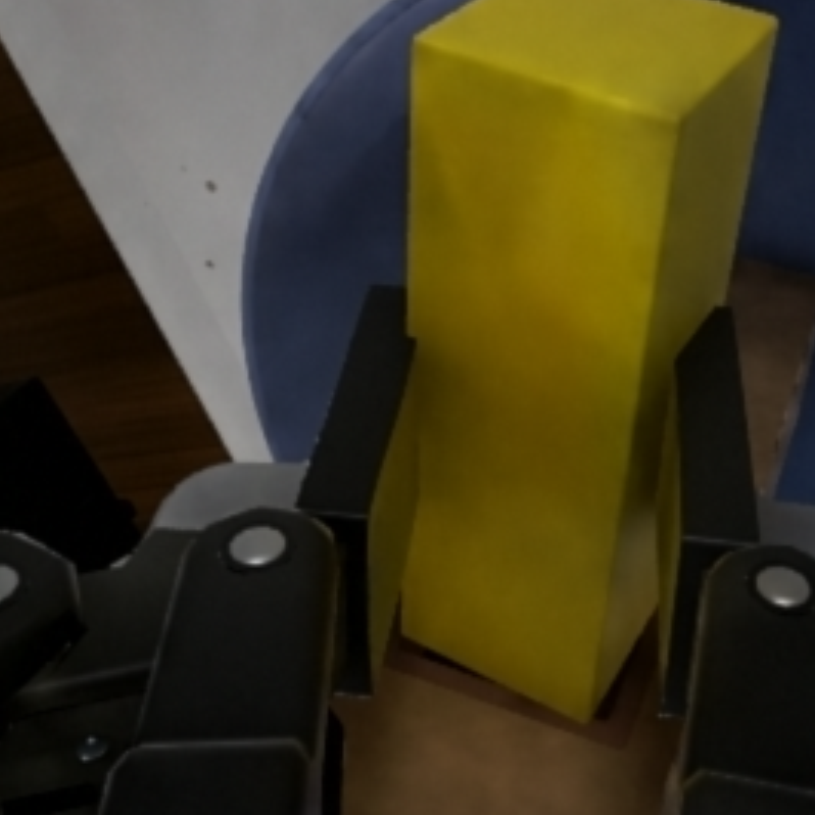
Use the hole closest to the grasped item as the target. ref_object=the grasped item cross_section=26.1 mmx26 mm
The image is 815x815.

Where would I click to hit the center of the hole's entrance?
(539,603)

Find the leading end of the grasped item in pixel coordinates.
(540,607)

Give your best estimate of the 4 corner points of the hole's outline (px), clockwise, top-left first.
(482,503), (669,563), (607,723), (395,648)

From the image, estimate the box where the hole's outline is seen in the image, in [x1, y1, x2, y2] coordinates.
[395, 503, 669, 723]

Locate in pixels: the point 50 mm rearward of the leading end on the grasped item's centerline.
(575,291)

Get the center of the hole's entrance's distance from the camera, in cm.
16.9 cm

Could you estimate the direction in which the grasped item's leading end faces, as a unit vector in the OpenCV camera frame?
[-0.09, 0.83, 0.55]

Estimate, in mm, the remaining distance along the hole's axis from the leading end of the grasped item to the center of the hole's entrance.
1.5 mm

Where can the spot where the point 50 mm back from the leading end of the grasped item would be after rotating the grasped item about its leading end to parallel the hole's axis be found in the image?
(576,283)

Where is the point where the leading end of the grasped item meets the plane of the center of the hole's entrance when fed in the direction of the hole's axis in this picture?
(539,615)

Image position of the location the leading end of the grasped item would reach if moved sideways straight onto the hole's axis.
(540,595)

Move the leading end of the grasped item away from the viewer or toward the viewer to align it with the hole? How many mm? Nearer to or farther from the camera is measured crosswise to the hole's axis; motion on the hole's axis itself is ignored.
Away, 1.9 mm

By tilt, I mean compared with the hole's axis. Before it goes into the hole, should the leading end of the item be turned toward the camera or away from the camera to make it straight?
toward

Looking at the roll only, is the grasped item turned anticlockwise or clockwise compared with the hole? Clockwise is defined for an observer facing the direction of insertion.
Clockwise

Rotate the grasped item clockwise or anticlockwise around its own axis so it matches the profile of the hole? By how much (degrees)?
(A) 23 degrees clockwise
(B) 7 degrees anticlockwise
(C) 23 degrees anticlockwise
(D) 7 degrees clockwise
B

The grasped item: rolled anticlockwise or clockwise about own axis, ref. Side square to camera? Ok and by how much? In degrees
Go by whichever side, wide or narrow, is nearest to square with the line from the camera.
Clockwise, 23 degrees

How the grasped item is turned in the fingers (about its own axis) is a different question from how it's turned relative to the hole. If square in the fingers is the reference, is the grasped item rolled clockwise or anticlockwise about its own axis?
Clockwise
